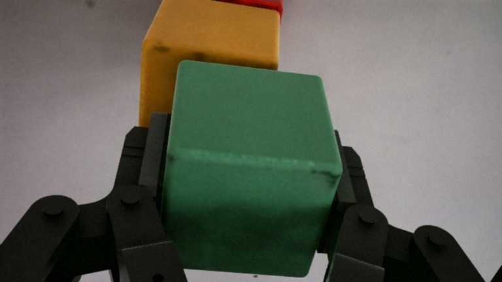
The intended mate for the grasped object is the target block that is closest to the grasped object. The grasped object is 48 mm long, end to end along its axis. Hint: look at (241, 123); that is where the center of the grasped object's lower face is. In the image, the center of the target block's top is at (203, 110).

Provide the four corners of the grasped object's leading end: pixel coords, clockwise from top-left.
(179, 56), (322, 73), (294, 178), (169, 167)
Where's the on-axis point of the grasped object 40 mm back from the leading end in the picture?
(244, 204)
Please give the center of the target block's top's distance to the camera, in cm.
21.2 cm
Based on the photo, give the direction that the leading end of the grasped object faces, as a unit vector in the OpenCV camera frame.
[-0.03, -0.62, 0.78]
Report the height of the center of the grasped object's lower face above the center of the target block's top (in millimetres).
7.1 mm
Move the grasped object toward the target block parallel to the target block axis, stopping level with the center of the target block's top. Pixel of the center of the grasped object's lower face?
(243, 112)
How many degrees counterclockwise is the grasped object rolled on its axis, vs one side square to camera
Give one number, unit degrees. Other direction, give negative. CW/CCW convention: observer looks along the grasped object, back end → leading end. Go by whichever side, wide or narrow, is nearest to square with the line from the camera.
-9.6
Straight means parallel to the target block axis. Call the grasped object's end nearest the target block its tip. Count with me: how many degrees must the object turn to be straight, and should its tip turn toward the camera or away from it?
3.2 degrees, away from the camera.
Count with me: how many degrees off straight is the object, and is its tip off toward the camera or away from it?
3.2 degrees, toward the camera.
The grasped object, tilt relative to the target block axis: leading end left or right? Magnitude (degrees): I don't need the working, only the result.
left, 5.4°
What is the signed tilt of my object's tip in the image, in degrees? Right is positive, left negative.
-5.4°
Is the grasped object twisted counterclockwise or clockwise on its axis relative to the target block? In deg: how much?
clockwise, 0.6°
